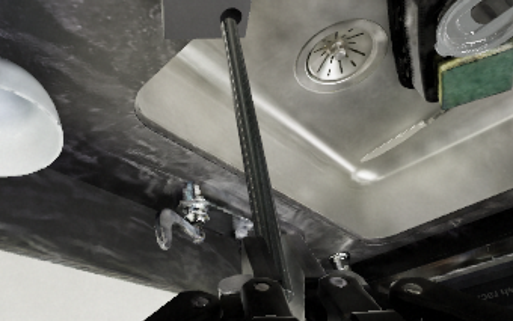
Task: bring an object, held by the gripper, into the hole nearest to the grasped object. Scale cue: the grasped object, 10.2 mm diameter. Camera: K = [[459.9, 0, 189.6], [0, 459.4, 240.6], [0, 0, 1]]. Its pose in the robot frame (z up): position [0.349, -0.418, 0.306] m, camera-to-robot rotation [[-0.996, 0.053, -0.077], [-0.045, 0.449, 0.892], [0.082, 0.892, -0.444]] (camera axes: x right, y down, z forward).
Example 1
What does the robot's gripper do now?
Tilt the object's tail end 14.9° away from the camera, pivoting on its leading end. Shift the object 2 mm right and 2 mm towards the camera. Then push it straight in.
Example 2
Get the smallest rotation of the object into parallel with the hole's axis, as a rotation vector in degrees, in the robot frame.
[-14, -4, 0]
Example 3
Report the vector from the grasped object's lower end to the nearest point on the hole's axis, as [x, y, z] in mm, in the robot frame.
[-1.6, -2.7, 0.0]
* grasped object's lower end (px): (228,25)
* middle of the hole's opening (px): (230,18)
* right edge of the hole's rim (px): (242,15)
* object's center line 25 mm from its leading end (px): (232,44)
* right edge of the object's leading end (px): (236,23)
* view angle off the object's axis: 24.5°
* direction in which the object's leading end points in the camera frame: [-0.03, -0.75, 0.66]
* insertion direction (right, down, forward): [-0.08, -0.89, 0.44]
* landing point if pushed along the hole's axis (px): (228,21)
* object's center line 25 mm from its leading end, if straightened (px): (233,53)
